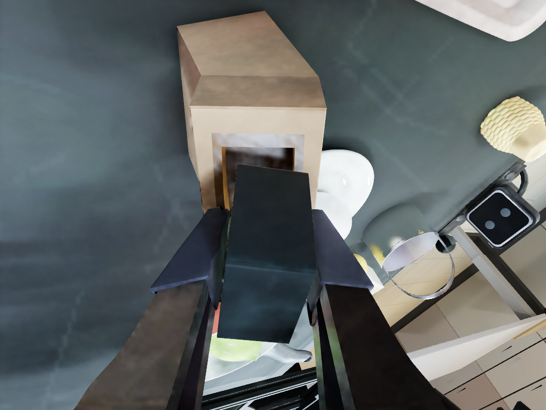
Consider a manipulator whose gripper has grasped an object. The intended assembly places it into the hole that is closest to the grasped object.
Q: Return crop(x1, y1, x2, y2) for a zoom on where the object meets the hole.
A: crop(170, 140, 430, 400)
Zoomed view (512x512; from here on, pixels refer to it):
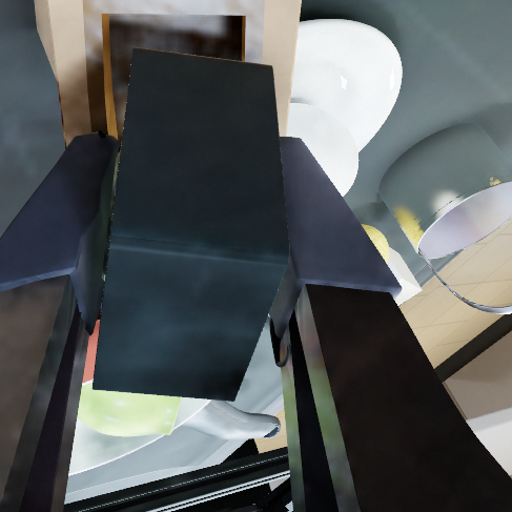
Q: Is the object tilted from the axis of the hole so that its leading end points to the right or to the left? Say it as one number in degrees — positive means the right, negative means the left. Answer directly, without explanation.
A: 0
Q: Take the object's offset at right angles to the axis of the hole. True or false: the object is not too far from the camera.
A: False
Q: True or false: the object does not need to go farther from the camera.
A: True
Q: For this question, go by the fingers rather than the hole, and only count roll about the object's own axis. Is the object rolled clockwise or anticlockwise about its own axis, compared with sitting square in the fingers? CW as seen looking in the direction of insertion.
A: Clockwise
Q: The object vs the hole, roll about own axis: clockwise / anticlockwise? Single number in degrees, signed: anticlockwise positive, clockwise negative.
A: -8
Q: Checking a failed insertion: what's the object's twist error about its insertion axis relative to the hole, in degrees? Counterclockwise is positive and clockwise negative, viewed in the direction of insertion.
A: -8°
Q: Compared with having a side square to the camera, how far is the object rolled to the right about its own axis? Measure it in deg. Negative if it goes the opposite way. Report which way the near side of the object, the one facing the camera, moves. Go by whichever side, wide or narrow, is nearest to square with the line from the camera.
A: 7
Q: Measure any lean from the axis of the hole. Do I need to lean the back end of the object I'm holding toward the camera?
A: Yes.
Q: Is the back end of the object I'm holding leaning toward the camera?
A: No.
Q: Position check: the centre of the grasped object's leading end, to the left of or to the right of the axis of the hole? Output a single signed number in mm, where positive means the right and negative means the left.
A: 2
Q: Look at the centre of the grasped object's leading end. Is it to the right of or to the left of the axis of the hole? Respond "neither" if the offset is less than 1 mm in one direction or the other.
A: Right
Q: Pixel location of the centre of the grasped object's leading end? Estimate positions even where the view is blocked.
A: [186, 138]
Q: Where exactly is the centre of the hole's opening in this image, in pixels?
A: [174, 112]
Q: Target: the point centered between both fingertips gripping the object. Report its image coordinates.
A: [186, 191]
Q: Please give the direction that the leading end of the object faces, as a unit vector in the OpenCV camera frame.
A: [0.01, -0.69, 0.73]
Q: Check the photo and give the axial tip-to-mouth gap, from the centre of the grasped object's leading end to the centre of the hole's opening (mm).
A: 5 mm
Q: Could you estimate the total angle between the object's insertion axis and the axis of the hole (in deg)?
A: 4°
